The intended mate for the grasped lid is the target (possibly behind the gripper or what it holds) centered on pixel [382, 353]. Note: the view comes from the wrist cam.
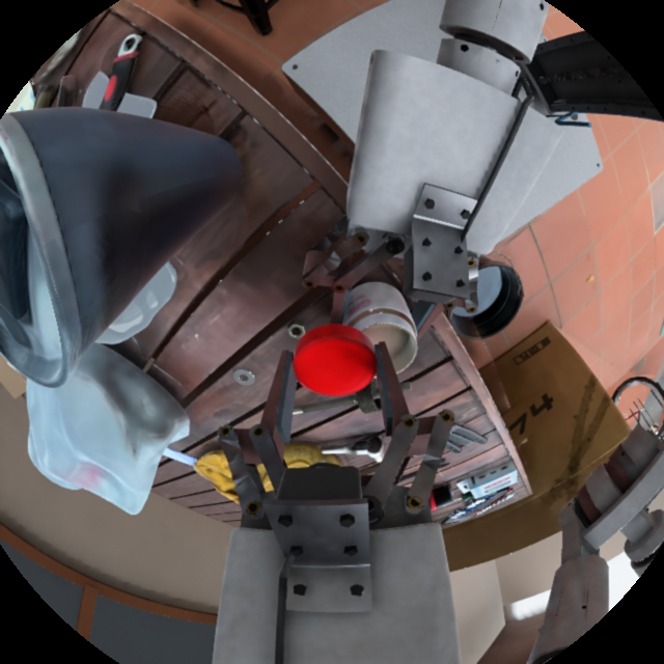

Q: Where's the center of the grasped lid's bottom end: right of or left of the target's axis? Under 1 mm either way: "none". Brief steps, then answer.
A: Leading end at (334, 356), target at (382, 353)
Gap along the axis ≈ 3.2 mm
Pushed straight on, it lands at (334, 353)
Its miss has a component of 47.6 px left
Scale that way ≈ 1.43 px/mm
Offset = 47.6 / 1.43 = 33.3 mm
Answer: left

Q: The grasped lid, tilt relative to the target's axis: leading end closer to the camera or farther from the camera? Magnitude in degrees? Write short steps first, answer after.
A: If it were straight, the grasped lid would be seen about 41° from end-on
It's seen about 43° from end-on
Its rear end leans 43 - 41 = 2° farther from the camera, so its leading end points closer to the camera
Answer: 2° closer

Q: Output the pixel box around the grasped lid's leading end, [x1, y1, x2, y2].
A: [294, 323, 375, 383]

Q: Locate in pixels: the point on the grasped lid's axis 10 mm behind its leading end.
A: (334, 367)

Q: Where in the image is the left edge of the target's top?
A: (346, 357)

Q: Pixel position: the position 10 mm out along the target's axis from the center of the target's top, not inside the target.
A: (384, 362)

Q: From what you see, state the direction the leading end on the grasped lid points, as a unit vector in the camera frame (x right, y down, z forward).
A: [0.00, -0.61, 0.79]

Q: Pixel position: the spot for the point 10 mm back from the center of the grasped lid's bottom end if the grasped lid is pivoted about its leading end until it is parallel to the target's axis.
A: (334, 366)
